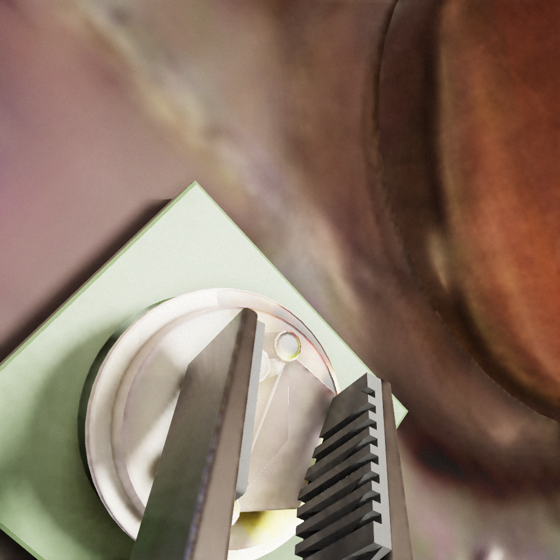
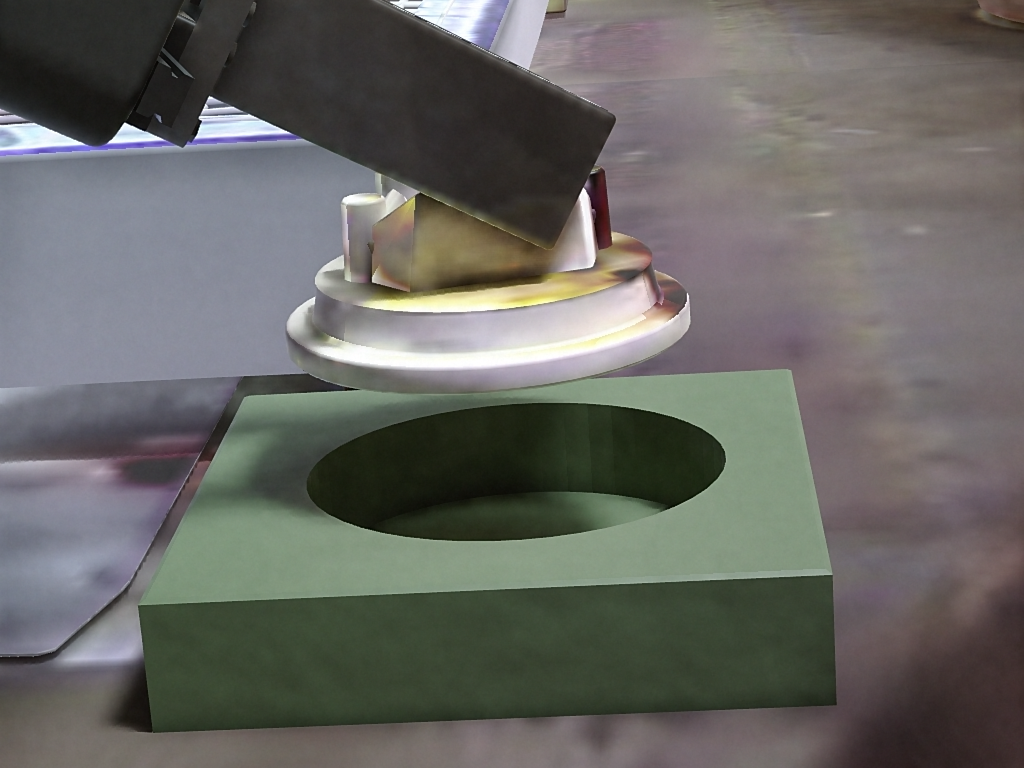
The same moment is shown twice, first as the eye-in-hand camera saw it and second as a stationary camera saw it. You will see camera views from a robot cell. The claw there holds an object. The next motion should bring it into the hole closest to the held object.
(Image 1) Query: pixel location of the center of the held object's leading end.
(221, 422)
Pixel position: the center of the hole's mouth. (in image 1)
(204, 416)
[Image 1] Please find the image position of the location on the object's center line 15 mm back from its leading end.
(245, 425)
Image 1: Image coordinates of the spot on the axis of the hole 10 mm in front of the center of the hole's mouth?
(217, 418)
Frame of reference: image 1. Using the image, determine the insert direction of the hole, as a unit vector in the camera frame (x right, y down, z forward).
[-0.46, 0.15, 0.88]
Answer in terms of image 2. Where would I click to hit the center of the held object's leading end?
(488, 334)
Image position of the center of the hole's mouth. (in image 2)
(515, 466)
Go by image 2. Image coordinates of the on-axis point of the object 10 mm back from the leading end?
(484, 277)
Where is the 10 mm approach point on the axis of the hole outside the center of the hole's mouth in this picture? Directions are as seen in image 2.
(511, 410)
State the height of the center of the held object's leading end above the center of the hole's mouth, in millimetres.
22.5
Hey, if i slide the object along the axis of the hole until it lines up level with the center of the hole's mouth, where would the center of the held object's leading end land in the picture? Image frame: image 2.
(498, 462)
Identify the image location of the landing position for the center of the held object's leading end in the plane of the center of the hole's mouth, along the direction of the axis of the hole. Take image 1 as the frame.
(190, 418)
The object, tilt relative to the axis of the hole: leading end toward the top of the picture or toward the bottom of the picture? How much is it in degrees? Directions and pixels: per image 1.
0°
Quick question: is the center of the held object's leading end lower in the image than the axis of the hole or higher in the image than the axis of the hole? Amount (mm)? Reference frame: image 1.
1.0 mm lower
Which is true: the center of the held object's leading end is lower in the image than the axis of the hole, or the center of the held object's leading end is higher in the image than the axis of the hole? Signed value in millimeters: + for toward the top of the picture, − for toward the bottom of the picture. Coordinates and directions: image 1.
-1.0
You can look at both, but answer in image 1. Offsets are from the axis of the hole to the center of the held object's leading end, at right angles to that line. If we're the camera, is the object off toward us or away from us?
toward us
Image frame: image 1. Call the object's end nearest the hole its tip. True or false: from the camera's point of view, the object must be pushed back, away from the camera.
True
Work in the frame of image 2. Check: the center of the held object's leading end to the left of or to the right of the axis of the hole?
Left
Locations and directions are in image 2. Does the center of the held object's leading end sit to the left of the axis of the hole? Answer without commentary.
Yes
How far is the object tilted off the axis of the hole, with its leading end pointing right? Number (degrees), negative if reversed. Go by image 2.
0
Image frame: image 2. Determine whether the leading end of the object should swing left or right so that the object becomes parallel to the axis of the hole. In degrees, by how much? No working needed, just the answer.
0°
